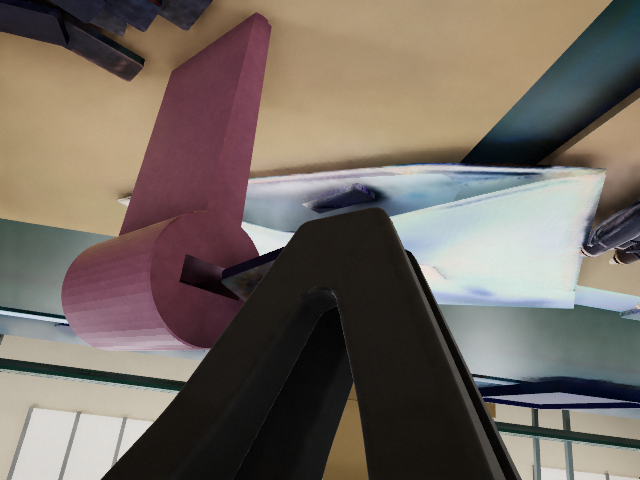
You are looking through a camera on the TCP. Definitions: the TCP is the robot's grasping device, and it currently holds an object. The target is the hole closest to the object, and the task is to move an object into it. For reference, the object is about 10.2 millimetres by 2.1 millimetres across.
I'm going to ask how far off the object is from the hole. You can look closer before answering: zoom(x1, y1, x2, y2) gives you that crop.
zoom(100, 200, 270, 370)
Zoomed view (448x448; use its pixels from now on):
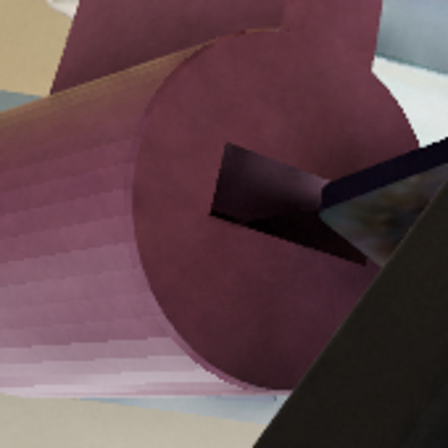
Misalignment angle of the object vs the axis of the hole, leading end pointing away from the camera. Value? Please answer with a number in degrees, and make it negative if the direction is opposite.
-19
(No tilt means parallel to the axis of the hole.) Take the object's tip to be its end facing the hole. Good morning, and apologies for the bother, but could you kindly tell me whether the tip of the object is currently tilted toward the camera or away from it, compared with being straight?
Toward
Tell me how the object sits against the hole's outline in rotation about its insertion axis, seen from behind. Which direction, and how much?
Clockwise, 11 degrees
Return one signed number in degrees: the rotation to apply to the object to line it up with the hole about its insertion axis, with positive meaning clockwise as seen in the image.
-11
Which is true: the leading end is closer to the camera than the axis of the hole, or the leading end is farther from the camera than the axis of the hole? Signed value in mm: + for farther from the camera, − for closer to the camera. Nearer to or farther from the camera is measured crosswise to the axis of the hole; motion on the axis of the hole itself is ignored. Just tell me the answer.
+2.5
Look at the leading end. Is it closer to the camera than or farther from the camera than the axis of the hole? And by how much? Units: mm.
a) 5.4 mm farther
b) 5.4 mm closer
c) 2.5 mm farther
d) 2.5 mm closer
c
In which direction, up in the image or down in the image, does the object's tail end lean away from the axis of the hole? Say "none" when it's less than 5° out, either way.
up
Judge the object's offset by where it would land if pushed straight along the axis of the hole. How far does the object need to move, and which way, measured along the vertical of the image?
2.7 mm toward the top
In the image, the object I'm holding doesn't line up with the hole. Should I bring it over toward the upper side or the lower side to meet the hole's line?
upper
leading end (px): [361, 237]
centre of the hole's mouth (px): [299, 206]
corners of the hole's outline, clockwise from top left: [226, 141], [378, 199], [366, 266], [209, 215]
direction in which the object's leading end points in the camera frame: [-0.88, 0.33, 0.34]
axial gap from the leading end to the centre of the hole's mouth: 3.1 mm
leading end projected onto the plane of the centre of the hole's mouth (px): [332, 241]
